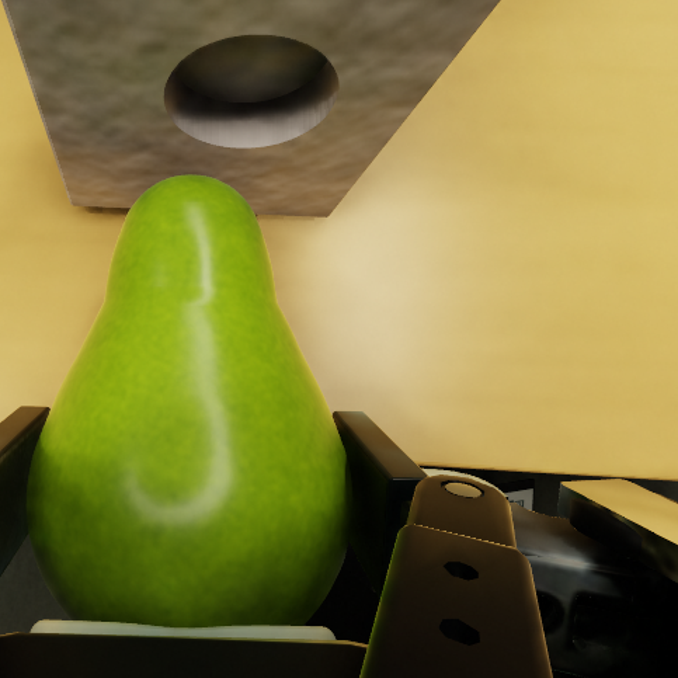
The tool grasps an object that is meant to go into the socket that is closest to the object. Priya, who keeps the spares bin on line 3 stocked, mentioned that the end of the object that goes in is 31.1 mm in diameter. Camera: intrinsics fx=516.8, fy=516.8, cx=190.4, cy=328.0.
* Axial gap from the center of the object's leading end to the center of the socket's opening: 12.8 mm
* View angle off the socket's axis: 54 deg
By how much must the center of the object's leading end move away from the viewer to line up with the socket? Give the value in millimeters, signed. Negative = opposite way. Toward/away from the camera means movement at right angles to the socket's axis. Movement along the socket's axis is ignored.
-9.6
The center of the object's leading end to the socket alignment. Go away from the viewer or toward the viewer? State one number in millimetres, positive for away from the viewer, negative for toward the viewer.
-9.6
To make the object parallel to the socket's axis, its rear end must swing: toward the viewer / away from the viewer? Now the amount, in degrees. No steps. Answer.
10 deg toward
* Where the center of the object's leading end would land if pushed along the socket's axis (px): [192, 128]
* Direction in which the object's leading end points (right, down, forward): [0.00, -1.00, 0.03]
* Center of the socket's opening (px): [249, 100]
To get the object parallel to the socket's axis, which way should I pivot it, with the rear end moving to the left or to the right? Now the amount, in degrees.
0 deg
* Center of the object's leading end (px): [191, 180]
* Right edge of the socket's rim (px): [337, 98]
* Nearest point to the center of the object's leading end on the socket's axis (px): [250, 156]
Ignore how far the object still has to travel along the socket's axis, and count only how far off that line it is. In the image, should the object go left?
No
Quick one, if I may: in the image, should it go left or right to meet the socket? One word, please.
right
